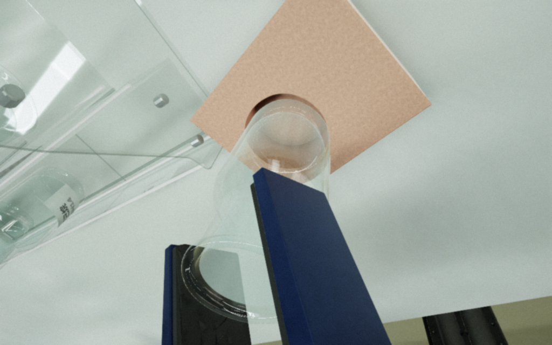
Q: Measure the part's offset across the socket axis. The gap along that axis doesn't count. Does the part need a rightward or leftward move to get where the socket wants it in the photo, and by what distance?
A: Leftward, 1.9 mm
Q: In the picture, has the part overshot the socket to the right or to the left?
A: It has overshot to the right.
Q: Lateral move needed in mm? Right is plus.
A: -1.9 mm
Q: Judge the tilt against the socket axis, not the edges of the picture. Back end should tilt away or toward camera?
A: away
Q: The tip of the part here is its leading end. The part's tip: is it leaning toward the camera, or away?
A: away
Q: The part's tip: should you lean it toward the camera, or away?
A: toward
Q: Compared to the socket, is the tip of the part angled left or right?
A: Right.
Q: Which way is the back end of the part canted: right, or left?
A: It's canted left.
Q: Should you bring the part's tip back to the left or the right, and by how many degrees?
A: The left, 2°
